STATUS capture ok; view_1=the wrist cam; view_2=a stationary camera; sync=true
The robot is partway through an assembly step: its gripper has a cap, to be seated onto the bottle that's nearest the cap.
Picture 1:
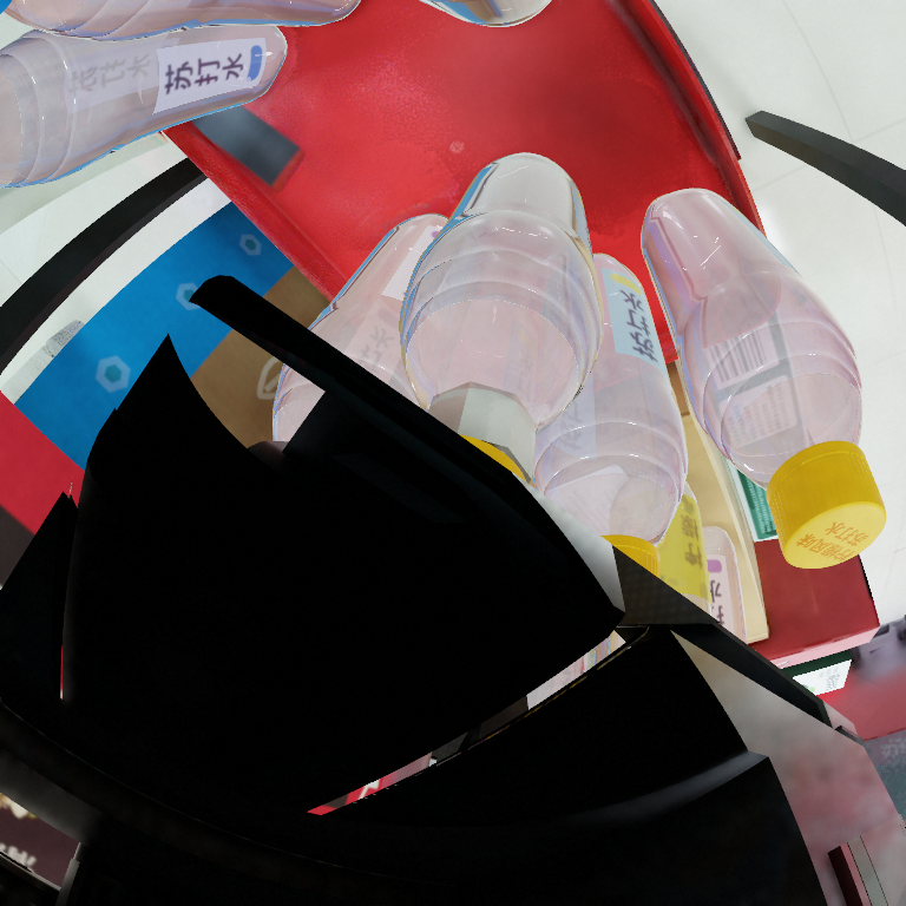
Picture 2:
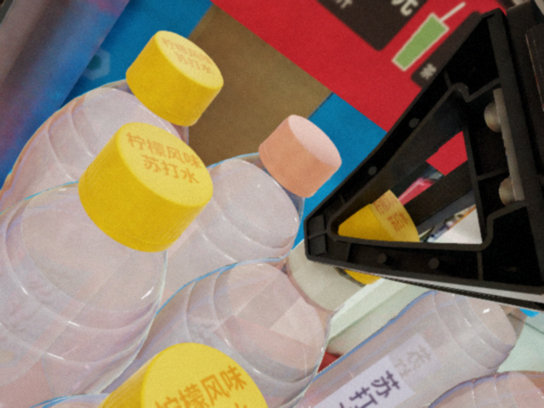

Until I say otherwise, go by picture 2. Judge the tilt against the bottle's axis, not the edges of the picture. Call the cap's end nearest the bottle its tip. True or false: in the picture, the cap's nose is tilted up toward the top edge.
True

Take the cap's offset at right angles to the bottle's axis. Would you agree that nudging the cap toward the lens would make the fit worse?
No

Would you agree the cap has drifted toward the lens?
No

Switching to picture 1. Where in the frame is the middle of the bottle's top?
(469, 478)

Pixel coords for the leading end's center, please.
(453, 491)

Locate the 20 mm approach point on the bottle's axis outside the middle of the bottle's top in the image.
(450, 562)

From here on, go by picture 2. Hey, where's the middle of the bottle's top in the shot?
(344, 255)

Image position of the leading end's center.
(347, 243)

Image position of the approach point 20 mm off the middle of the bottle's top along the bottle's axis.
(388, 217)

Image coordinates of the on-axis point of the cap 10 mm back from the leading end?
(370, 227)

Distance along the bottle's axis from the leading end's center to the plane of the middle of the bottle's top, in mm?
2.3 mm

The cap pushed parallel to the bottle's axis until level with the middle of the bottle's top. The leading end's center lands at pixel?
(342, 247)

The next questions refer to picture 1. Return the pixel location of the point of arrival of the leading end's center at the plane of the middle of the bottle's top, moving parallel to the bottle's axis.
(455, 482)

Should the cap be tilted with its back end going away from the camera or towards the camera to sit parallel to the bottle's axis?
Away

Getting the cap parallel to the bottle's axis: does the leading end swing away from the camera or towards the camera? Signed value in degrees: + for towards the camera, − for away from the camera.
6

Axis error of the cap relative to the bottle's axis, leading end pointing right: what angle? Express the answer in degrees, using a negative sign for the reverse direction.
1
